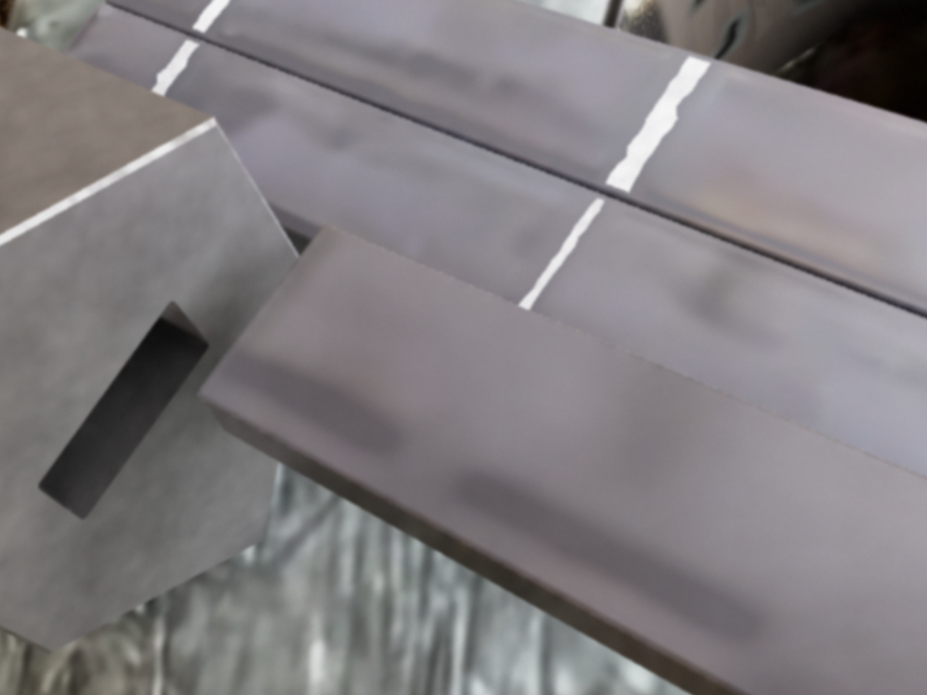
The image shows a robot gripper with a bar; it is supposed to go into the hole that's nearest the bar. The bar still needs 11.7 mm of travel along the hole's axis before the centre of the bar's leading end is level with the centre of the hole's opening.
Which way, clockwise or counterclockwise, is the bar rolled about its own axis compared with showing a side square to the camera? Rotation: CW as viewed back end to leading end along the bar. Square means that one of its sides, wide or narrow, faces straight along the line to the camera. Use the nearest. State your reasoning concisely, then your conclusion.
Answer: Across its leading end, its midline runs from (208, 412) to (333, 244)
Square to the camera, that would run from (224, 424) to (320, 228)
So it's rolled about 20° clockwise
Answer: clockwise
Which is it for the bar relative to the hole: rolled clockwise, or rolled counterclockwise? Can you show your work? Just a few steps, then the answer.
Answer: Across its leading end, its midline runs from (208, 412) to (333, 244)
Matched to the hole, that would run from (210, 415) to (331, 240)
So it's rolled about 4° clockwise
Answer: clockwise
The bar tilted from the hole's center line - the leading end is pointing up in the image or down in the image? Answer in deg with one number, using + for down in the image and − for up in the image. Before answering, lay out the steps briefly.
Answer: Leading end at (271, 327)
50 mm back along its center line: (675, 526)
If it were straight, that would be at (668, 537)
The difference has a component of 12.8 px up in the image
At about 10.92 px/mm, that's 12.8 / 10.92 = 1.2 mm
Its back end leans asin(1.2 / 50) = 1° that way, so its leading end points down in the image
Answer: 1
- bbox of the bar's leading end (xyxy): [193, 221, 343, 430]
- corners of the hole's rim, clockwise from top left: (172, 298), (210, 344), (83, 521), (36, 487)
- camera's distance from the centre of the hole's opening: 14.8 cm
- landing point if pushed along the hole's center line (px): (198, 289)
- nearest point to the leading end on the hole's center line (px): (195, 456)
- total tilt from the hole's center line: 1 deg
